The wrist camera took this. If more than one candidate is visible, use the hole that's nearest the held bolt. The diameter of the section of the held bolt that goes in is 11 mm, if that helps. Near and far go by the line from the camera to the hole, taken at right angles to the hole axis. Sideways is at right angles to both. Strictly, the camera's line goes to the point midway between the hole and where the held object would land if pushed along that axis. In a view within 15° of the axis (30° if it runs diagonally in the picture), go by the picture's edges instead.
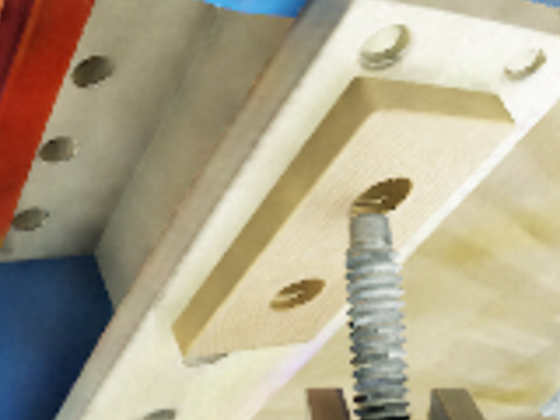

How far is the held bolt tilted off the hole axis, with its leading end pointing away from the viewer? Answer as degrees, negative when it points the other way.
-6
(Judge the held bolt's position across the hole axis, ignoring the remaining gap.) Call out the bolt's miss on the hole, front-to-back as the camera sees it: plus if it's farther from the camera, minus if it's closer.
-2.4 mm
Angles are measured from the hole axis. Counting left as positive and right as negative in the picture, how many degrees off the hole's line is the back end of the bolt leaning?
21°
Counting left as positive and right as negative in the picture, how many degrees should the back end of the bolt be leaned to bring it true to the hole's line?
-21°
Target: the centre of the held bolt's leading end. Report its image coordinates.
[368, 218]
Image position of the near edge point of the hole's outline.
[376, 184]
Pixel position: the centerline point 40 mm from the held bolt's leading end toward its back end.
[383, 418]
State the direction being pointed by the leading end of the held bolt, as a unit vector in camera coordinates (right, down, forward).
[-0.04, -0.99, 0.10]
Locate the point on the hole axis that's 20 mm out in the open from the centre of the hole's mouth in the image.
[425, 280]
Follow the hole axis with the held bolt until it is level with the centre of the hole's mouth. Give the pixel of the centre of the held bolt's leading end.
[360, 203]
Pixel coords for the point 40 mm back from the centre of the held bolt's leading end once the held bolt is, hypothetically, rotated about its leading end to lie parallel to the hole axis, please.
[455, 394]
